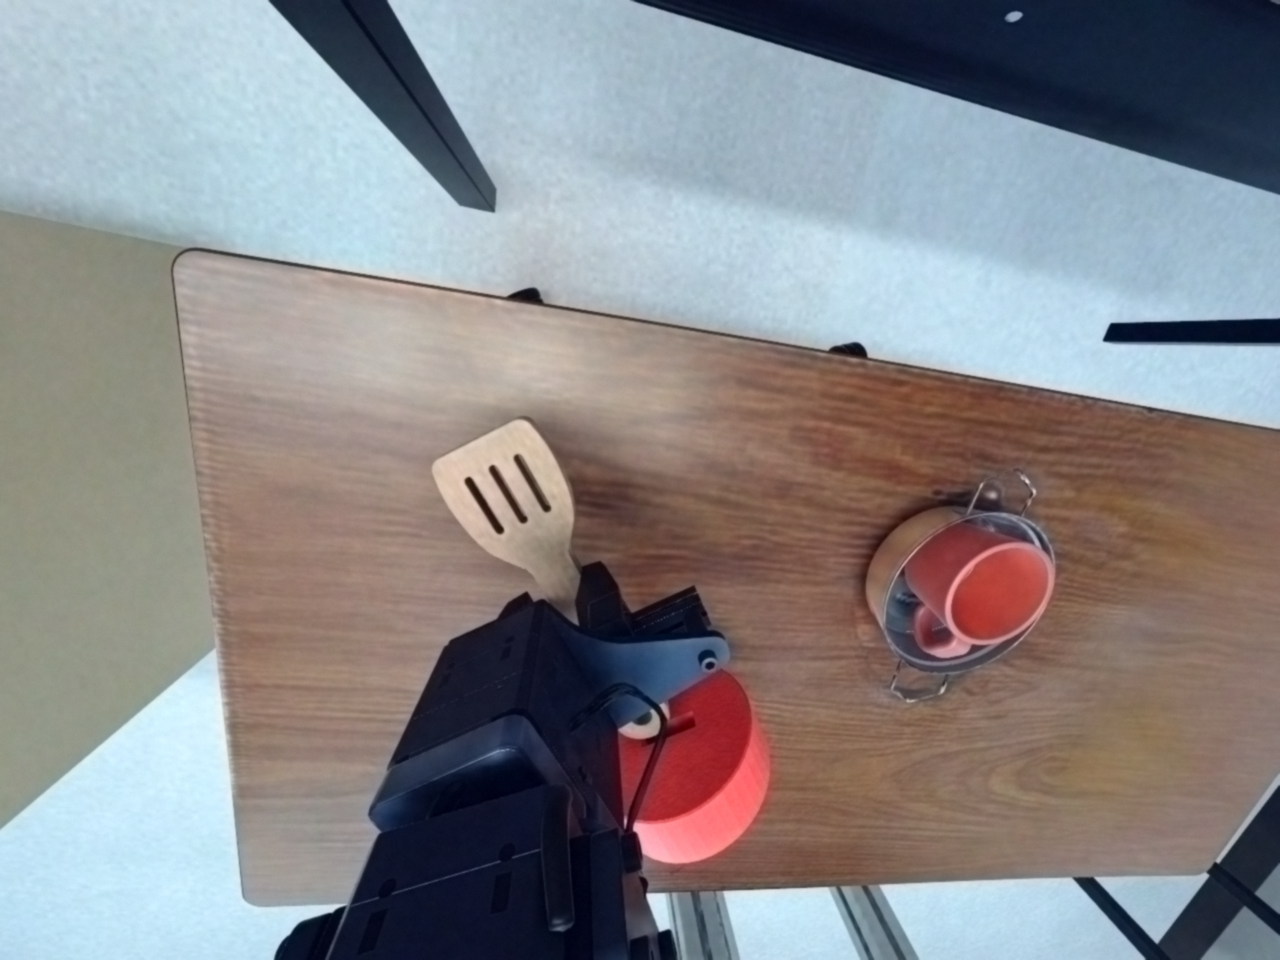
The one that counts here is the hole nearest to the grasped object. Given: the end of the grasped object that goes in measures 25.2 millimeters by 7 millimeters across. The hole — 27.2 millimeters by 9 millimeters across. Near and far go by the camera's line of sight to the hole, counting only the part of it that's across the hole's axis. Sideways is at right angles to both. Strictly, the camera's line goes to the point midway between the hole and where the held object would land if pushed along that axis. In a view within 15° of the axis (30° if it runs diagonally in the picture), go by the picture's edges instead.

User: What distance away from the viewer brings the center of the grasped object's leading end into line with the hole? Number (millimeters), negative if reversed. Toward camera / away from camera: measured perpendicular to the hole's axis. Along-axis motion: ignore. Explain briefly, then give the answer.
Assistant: Leading end at (652, 730), hole at (667, 728)
Gap along the axis ≈ 4.7 mm
Pushed straight in, it lands at (656, 737)
Its miss has a component of 0.4 px toward the viewer
Scale that way ≈ 1.72 px/mm
Offset = 0.4 / 1.72 = 0.2 mm
Final answer: 0.2

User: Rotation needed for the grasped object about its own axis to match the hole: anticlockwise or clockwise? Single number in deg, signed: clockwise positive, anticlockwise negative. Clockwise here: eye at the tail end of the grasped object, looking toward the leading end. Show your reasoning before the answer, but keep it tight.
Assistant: Across its leading end, its midline runs from (640, 735) to (664, 725)
Matched to the hole, that would run from (640, 735) to (664, 725)
So it's rolled about 0°
Final answer: 0

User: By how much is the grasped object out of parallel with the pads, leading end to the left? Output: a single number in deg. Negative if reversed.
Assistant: -1

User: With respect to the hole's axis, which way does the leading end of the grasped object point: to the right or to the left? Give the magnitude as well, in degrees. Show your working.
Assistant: Leading end at (652, 730)
50 mm back along its center line: (605, 651)
If it were straight, that would be at (607, 650)
The difference has a component of 1.9 px to the left
At about 2.42 px/mm, that's 1.9 / 2.42 = 0.8 mm
Its tail end leans asin(0.8 / 50) = 1° that way, so its leading end points to the right
Final answer: Right, 1°

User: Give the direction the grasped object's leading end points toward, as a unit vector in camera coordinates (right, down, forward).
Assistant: [0.41, 0.85, 0.32]
